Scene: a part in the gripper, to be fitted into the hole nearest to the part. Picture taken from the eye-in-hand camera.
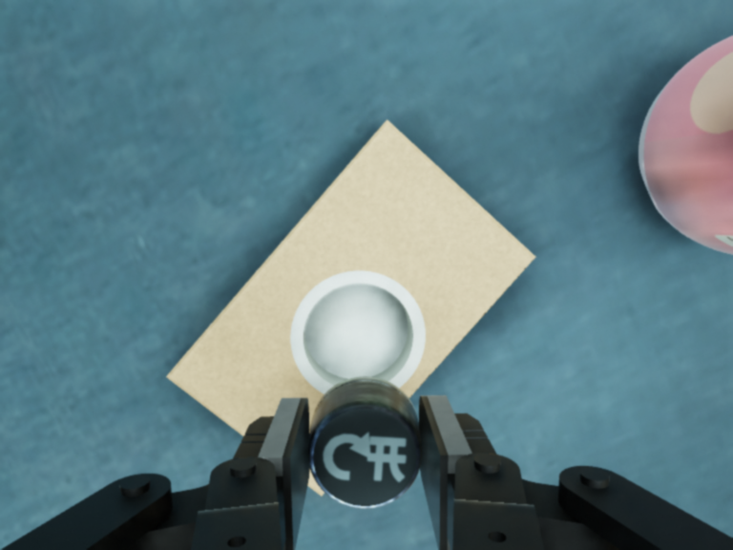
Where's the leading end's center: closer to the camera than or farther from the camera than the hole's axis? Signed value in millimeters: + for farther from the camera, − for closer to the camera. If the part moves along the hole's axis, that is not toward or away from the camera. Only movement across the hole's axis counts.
20

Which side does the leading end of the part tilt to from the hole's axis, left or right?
right

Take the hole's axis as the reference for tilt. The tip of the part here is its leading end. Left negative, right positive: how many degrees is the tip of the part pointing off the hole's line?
5°
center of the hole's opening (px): [358, 337]
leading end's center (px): [364, 427]
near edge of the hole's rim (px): [347, 284]
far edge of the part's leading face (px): [375, 476]
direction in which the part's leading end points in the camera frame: [0.00, -0.15, 0.99]
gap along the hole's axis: 23 mm
